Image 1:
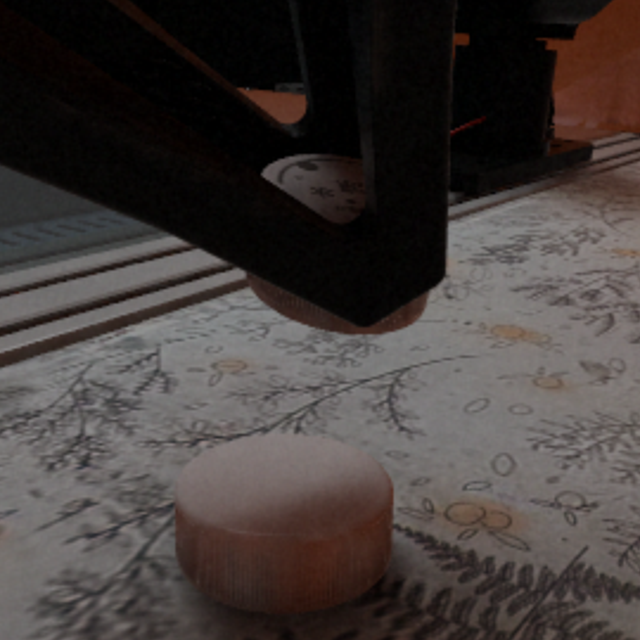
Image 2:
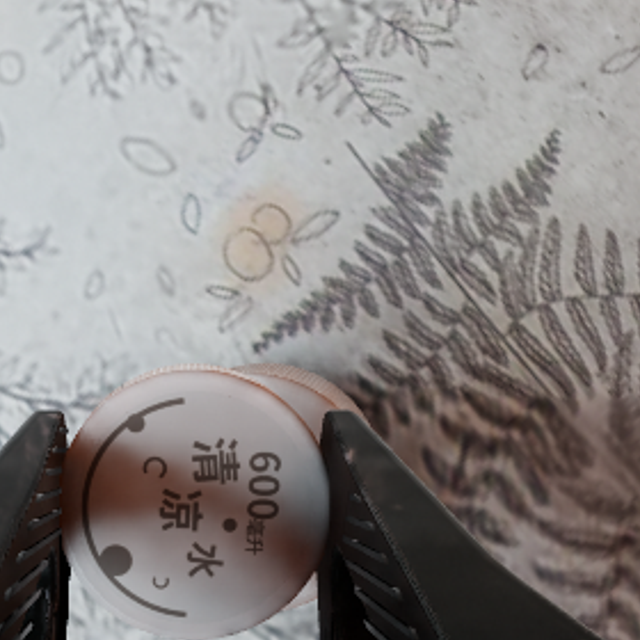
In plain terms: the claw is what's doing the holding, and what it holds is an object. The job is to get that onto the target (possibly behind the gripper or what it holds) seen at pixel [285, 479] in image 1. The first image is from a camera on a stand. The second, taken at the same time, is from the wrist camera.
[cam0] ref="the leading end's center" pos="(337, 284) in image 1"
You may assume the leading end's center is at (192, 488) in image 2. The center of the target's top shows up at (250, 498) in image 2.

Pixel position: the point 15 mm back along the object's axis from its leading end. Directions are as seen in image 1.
(354, 193)
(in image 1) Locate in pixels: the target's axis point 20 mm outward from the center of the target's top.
(284, 372)
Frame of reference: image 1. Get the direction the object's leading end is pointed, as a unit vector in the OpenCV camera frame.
[-0.20, 0.72, 0.66]
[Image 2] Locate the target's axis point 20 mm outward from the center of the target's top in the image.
(224, 531)
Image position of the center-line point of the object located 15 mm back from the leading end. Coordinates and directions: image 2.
(195, 509)
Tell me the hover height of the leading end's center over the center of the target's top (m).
0.034 m
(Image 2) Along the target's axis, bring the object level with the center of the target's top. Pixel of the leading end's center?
(244, 442)
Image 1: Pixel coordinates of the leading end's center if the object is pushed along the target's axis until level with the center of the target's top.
(331, 470)
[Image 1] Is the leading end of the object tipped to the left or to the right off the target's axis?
Left
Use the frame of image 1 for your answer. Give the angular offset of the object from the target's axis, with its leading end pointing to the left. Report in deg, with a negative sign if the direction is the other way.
8
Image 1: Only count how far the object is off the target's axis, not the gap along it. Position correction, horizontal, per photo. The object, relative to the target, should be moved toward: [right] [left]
Left
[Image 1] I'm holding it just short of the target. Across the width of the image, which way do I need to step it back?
To the left.
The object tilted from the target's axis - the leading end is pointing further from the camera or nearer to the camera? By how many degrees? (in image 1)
Further, 13°
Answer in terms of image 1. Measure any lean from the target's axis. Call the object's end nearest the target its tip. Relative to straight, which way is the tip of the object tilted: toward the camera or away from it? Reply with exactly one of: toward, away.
away
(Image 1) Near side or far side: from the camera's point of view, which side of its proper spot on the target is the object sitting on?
Far side
